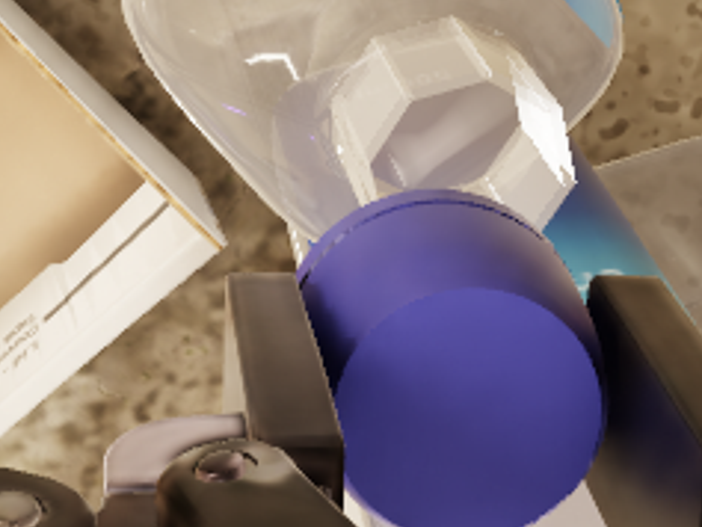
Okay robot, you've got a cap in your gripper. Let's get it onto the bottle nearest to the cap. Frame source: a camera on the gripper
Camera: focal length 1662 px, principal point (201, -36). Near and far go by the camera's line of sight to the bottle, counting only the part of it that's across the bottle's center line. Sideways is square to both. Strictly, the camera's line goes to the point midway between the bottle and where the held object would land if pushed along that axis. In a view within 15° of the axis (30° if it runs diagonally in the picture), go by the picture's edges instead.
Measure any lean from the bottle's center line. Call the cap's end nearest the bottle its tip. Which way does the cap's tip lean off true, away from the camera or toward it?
Away

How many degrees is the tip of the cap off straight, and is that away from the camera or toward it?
10.1°, away from the camera

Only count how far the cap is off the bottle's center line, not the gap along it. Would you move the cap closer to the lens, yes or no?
Yes

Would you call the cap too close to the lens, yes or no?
No

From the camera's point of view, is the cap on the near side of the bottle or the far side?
The far side.

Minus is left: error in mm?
-12 mm
